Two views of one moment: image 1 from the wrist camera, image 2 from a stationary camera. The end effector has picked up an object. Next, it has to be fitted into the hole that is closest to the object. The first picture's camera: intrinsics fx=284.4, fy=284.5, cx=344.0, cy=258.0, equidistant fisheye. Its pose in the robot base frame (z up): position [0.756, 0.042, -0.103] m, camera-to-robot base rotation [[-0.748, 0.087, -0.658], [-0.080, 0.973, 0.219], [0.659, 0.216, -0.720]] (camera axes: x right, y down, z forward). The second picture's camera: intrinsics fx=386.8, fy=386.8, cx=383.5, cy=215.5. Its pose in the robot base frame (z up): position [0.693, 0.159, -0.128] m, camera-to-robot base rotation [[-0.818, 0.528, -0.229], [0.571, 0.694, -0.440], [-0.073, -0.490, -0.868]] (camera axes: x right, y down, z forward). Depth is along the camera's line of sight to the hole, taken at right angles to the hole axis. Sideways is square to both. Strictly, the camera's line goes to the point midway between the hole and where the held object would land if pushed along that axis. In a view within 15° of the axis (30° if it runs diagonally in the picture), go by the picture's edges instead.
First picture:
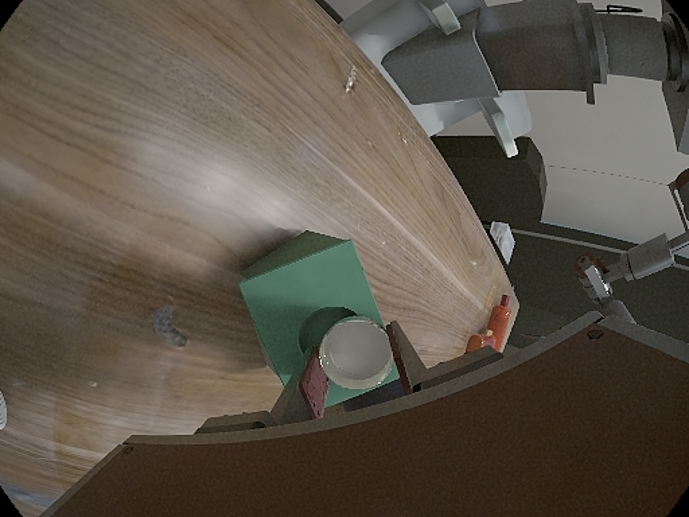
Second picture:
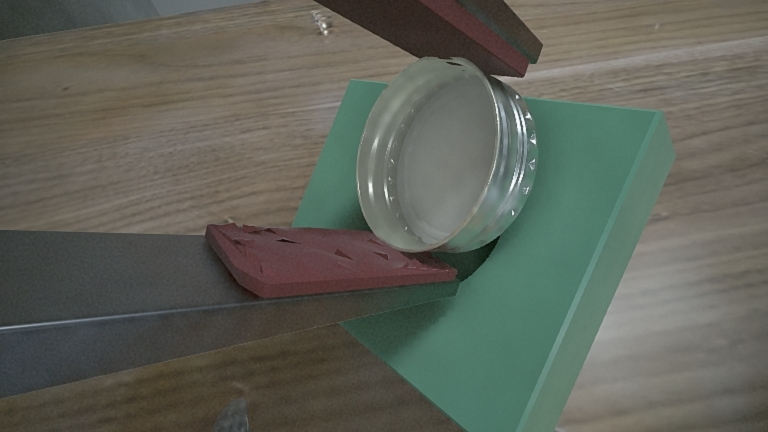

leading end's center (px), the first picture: (357, 348)
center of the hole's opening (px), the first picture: (333, 341)
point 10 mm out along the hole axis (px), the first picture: (335, 347)
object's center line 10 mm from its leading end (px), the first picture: (356, 354)
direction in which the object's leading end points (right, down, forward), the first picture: [0.09, 0.02, 1.00]
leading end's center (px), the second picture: (458, 165)
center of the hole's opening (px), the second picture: (427, 207)
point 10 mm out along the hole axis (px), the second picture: (401, 196)
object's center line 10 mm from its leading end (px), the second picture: (426, 157)
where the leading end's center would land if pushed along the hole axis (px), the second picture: (469, 173)
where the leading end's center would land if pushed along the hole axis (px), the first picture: (356, 345)
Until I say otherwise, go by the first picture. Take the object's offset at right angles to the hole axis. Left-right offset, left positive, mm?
-11.0 mm
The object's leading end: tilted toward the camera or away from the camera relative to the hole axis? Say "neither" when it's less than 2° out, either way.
away
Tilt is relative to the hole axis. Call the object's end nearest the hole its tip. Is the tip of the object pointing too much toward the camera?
No
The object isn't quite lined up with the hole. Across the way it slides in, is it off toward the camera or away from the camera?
away
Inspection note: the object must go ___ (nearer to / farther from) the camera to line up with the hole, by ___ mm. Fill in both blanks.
Nearer to, 7.1 mm
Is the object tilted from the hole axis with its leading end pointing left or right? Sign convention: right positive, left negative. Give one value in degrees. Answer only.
10
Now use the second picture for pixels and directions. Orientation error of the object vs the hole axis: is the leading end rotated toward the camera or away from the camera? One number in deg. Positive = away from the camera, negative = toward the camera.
-5
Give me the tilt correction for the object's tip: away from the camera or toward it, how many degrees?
Away from the camera, 5°
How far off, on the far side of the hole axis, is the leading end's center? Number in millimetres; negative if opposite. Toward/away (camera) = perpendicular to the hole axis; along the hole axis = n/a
-6.0
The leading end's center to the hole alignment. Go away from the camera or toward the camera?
away
